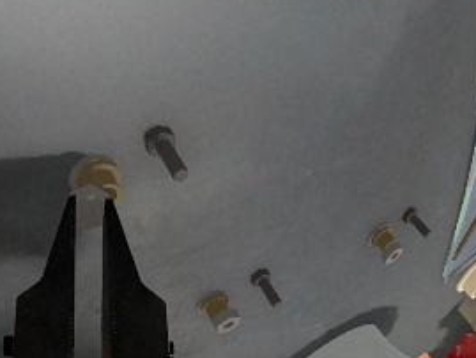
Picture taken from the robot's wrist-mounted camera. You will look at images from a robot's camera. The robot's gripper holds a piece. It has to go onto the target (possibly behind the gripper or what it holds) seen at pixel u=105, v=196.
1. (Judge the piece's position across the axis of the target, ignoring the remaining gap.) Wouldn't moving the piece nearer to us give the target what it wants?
No
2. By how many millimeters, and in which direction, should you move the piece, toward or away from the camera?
3.3 mm away from the camera
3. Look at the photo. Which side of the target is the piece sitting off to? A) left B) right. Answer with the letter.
A
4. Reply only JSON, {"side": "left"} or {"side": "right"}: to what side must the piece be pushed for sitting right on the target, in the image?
{"side": "right"}
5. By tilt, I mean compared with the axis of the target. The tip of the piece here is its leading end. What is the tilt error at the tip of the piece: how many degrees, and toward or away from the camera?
8.1° away from the camera
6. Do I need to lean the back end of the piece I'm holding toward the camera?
No.
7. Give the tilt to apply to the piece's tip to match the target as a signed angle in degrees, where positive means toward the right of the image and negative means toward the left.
-11.3°
